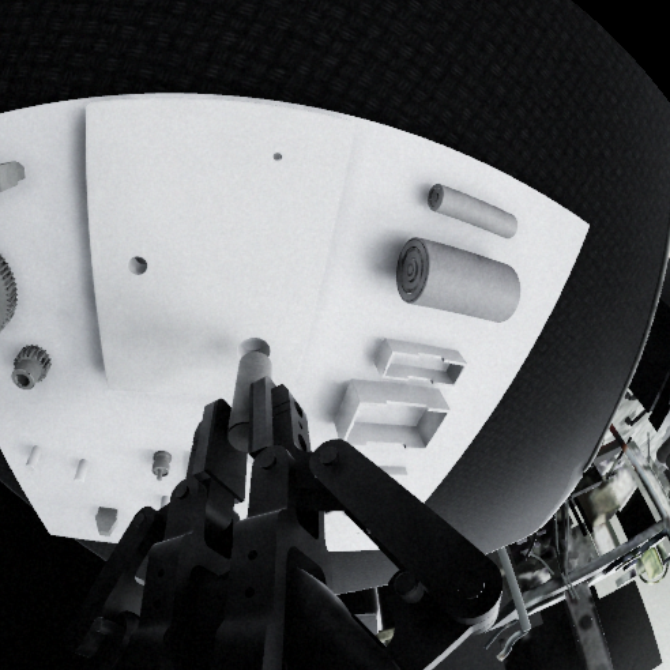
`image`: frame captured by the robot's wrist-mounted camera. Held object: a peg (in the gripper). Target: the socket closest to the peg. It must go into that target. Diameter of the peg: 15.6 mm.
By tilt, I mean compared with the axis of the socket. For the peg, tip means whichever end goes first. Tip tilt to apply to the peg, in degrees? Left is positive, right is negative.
+6°

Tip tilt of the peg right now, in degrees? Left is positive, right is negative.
-6°

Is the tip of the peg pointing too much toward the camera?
No

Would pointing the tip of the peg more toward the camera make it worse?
No

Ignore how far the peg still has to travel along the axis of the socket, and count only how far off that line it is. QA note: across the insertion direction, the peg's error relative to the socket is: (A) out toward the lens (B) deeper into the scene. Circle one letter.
A

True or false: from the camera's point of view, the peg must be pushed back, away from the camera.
True
